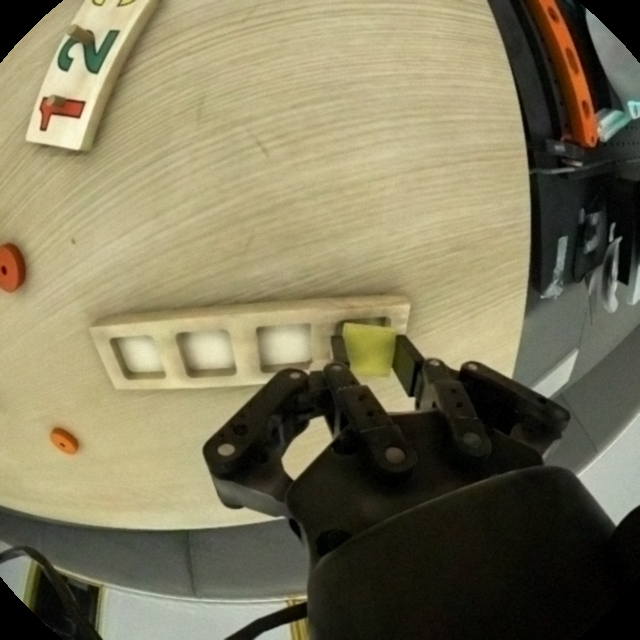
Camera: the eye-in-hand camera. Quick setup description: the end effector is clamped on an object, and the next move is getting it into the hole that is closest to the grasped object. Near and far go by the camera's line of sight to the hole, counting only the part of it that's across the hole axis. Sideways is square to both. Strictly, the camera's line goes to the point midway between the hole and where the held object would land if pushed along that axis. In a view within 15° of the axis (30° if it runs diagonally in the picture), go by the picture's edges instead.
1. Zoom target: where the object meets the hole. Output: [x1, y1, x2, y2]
[300, 280, 410, 390]
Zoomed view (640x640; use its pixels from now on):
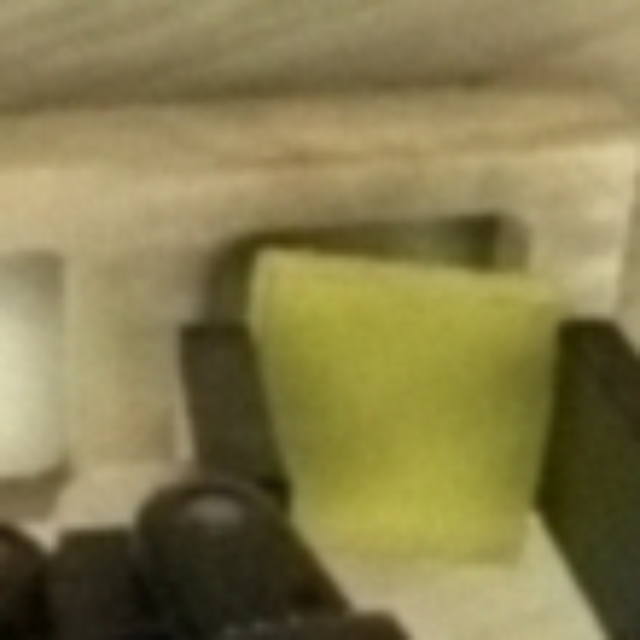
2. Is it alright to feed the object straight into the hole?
Not yet. Swing the object's rear end 17.4° away from the camera, pivoting on its leading end. Roll it 8.5° counterclockwise, as seen from its rear end. Move the object 2 mm away from the camera. Then guide it straight in.
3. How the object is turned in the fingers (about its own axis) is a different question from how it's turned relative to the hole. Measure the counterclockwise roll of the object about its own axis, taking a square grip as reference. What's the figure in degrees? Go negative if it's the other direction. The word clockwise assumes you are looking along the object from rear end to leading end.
-7.1
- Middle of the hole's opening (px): (370, 363)
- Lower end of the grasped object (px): (381, 394)
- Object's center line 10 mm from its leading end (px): (401, 425)
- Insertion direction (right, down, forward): [-0.16, -0.48, 0.86]
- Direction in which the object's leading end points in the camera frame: [-0.05, -0.22, 0.97]
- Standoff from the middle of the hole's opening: 9 mm
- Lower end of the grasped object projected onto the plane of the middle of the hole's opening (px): (358, 350)
